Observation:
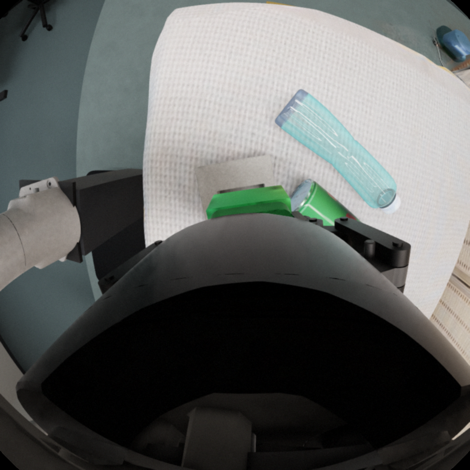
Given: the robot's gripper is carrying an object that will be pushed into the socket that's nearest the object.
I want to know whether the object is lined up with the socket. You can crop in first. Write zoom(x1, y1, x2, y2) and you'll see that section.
zoom(180, 130, 330, 280)
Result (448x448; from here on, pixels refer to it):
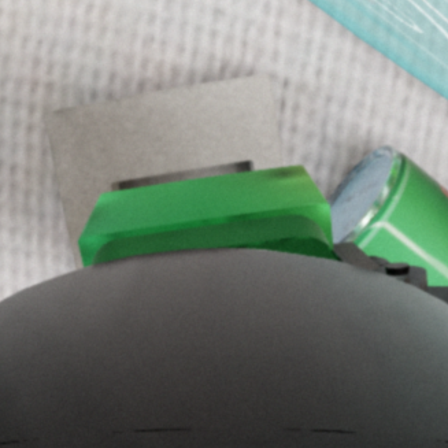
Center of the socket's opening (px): (193, 240)
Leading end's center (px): (215, 273)
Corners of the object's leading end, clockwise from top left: (98, 193), (303, 164), (319, 345), (136, 369)
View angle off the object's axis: 23°
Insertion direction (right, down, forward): [0.05, -0.34, 0.94]
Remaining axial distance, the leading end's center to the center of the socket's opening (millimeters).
Unclear from nearly end-on: roughly 65 to 95 mm. A look from the side would settle it.
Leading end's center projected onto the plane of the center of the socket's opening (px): (209, 217)
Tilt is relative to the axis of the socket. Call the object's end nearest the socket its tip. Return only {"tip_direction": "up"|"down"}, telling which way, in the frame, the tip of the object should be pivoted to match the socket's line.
{"tip_direction": "down"}
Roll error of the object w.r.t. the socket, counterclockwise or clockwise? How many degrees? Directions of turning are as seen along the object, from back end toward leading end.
Clockwise, 1°
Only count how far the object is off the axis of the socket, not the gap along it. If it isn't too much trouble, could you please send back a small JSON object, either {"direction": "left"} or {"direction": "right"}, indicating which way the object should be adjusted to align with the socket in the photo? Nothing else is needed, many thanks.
{"direction": "left"}
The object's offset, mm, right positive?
7 mm
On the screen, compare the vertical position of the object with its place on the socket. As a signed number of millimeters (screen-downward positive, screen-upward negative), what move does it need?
+11 mm
